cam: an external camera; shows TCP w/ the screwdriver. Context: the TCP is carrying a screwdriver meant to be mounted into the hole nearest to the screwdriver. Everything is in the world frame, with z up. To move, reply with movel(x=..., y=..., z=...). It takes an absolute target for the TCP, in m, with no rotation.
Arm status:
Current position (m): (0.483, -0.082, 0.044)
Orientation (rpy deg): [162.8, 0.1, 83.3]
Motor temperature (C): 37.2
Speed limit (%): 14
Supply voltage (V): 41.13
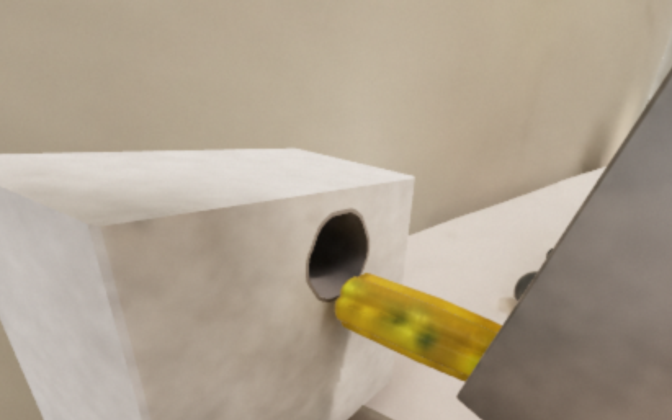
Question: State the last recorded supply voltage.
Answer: 41.13 V

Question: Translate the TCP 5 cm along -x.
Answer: movel(x=0.433, y=-0.082, z=0.044)
